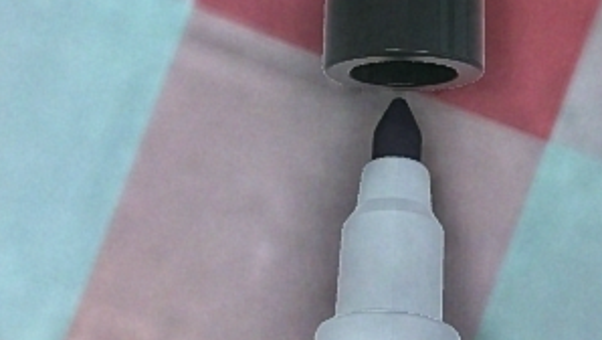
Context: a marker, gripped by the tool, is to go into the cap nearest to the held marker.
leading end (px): [399, 99]
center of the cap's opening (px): [403, 74]
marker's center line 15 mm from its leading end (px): [392, 230]
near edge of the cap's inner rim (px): [403, 61]
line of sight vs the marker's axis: 62 degrees
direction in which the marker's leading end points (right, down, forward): [0.05, -0.95, 0.30]
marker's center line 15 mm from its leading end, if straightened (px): [396, 241]
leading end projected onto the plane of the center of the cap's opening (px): [399, 89]
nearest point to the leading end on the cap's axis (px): [403, 85]

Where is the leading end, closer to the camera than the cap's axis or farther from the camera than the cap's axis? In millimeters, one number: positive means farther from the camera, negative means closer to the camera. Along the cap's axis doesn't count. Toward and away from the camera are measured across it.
+7.1

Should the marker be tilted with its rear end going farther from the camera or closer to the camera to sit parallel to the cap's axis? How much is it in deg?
16 degrees farther

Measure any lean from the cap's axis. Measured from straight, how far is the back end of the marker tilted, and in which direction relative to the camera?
16°, toward the camera
